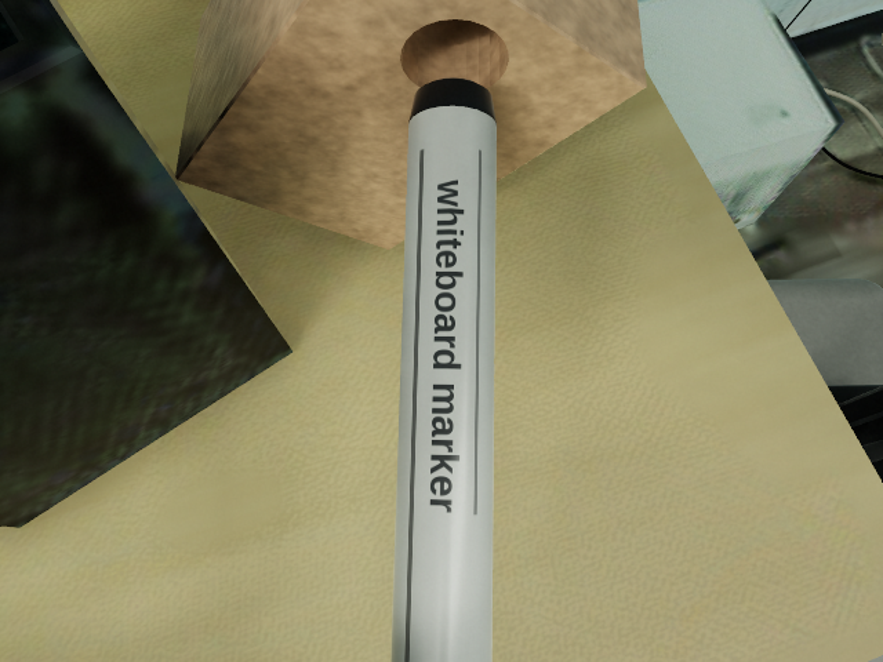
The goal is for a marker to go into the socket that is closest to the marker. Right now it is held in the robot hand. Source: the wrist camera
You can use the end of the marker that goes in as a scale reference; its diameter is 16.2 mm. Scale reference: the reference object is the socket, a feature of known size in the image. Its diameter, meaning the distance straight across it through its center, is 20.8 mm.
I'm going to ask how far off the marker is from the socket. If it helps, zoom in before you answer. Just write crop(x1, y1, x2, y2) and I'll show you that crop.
crop(190, 0, 650, 460)
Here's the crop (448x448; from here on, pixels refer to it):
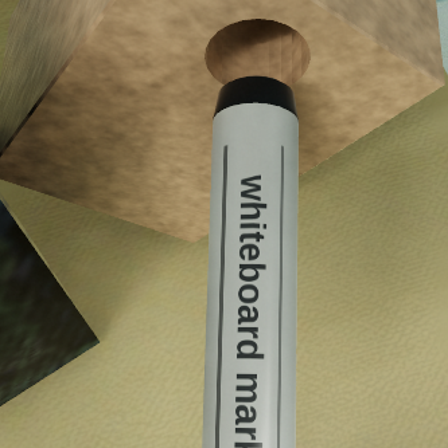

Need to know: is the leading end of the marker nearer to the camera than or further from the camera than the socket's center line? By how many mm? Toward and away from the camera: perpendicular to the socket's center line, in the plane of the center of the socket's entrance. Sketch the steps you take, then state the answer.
Leading end at (256, 92), socket at (257, 59)
Gap along the axis ≈ 9.4 mm
Pushed straight in, it lands at (256, 52)
Its miss has a component of 6.6 px nearer to the camera
Scale that way ≈ 3.61 px/mm
Offset = 6.6 / 3.61 = 1.8 mm
Final answer: 1.8 mm nearer

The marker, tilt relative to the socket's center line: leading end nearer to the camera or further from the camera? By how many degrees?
9° nearer
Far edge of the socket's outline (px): (257, 93)
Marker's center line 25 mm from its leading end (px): (253, 217)
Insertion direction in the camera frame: [0.01, -0.94, 0.33]
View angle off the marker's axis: 61°
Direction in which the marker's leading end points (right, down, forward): [0.02, -0.98, 0.18]
